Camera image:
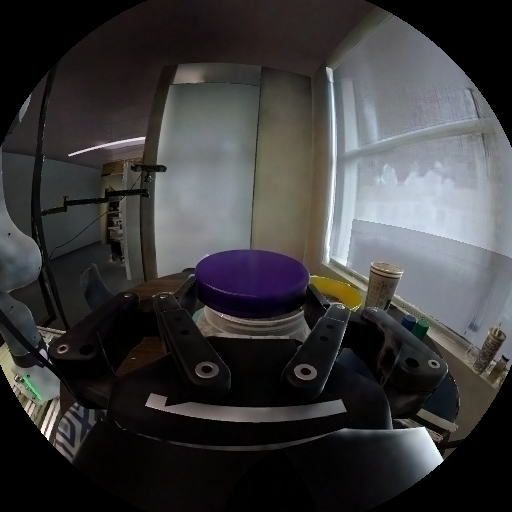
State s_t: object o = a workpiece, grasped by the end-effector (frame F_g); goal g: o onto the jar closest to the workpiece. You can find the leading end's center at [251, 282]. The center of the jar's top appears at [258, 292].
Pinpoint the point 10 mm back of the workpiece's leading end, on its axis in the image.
[252, 271]
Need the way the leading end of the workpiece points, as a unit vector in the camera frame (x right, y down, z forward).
[-0.06, 0.94, 0.33]
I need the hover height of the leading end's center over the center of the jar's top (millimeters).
8.0 mm
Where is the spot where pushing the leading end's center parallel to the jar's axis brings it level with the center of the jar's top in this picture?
[251, 291]
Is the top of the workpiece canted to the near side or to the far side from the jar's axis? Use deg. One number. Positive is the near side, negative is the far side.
6
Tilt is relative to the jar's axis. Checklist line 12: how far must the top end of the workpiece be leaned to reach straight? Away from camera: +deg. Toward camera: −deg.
6°
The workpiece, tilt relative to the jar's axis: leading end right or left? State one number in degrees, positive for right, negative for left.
0
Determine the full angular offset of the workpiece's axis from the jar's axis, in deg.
6°
